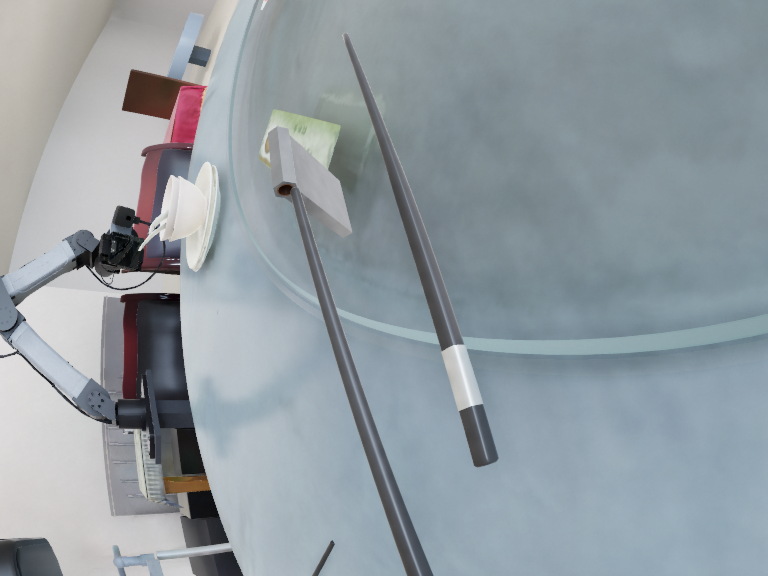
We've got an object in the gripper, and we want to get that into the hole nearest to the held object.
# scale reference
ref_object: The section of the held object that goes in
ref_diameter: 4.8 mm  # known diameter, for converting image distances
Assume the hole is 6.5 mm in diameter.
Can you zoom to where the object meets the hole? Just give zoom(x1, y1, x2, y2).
zoom(250, 130, 350, 230)
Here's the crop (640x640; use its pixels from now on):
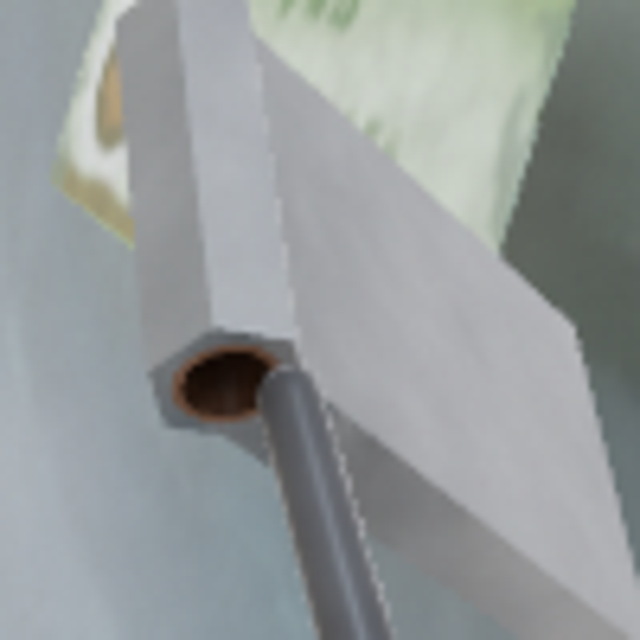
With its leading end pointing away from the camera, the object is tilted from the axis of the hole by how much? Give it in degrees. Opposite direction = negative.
2
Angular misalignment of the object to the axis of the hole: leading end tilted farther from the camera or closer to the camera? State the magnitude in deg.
Farther, 2°
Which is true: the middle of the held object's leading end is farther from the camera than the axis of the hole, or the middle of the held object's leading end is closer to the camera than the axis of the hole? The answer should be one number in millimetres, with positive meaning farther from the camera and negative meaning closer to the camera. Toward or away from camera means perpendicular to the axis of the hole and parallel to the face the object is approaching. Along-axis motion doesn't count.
-0.8
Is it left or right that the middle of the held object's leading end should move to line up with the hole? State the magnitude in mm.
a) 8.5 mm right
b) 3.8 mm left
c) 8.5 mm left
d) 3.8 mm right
b
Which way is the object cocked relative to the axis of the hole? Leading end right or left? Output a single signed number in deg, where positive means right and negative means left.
-5
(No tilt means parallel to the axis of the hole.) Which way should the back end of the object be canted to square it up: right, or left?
It should be canted left.
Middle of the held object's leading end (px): [284, 380]
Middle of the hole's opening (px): [228, 384]
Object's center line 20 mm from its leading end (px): [345, 602]
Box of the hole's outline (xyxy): [181, 351, 275, 416]
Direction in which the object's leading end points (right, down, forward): [-0.32, -0.84, 0.44]
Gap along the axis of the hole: 1.2 mm
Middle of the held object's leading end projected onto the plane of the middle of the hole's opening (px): [282, 367]
